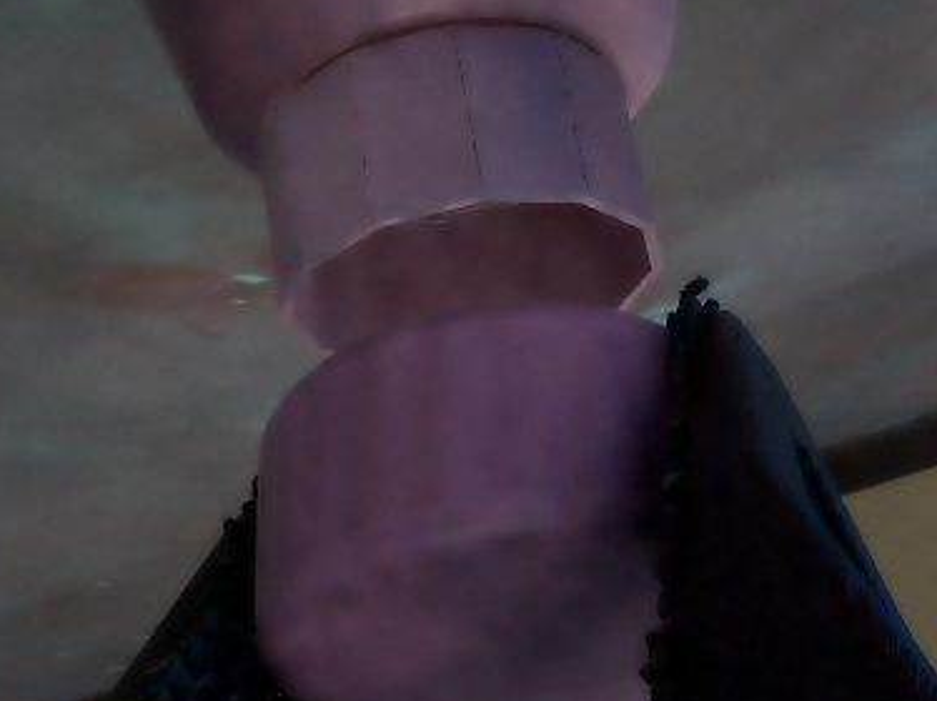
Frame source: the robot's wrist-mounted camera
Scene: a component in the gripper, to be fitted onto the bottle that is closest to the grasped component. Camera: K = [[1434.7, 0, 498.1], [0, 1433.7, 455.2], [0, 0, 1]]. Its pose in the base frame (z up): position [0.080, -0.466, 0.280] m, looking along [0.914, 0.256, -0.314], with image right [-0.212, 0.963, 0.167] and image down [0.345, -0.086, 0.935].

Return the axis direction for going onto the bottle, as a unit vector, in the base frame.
[0.00, 0.00, -1.00]
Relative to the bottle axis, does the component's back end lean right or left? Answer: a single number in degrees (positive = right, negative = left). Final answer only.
-4
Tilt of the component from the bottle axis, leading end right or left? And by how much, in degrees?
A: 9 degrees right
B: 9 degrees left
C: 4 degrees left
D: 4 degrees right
D
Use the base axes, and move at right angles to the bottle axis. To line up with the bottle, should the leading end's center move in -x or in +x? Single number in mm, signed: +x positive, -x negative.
12.2
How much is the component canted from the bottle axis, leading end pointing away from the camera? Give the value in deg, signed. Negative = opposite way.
14
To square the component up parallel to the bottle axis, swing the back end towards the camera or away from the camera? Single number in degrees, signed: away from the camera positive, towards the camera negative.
14
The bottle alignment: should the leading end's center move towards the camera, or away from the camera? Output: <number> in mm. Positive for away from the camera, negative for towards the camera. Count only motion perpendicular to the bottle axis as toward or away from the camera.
12.5
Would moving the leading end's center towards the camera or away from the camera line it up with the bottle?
Away
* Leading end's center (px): x=505, y=442
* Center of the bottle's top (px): x=473, y=291
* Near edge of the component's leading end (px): x=484, y=293
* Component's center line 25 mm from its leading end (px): x=524, y=649
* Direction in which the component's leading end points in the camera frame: [-0.07, -0.84, 0.54]
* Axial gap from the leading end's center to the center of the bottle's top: 24.3 mm
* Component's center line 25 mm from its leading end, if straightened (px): x=546, y=665
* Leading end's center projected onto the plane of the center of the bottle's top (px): x=470, y=245
